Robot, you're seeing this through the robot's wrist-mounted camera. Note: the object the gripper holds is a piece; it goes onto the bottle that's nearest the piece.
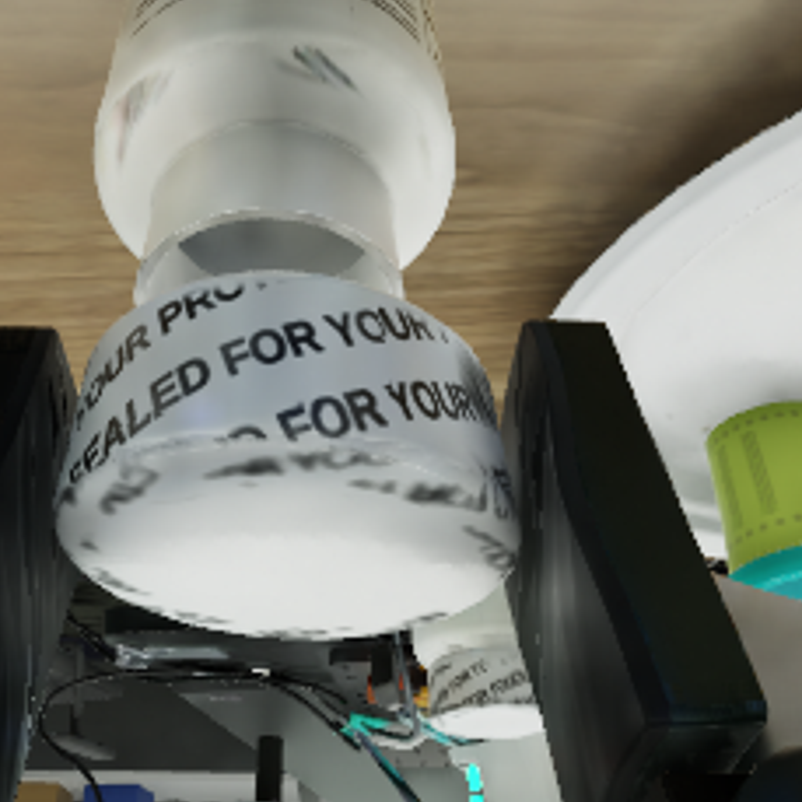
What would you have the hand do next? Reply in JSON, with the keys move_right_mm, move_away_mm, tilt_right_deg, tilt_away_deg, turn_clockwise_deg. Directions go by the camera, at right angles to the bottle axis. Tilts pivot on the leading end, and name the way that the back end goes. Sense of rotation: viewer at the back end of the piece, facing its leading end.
{"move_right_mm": -2.1, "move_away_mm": 7.0, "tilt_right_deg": 1, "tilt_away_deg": 1, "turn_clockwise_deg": 0}
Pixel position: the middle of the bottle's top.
[269, 310]
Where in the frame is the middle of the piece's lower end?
[287, 402]
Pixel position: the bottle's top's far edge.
[268, 388]
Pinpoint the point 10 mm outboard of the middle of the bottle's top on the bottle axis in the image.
[266, 381]
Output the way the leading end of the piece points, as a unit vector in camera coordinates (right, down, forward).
[0.04, -0.81, 0.59]
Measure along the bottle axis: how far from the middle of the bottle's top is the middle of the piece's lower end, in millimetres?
17.4 mm
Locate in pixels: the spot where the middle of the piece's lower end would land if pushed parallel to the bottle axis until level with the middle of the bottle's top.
[289, 268]
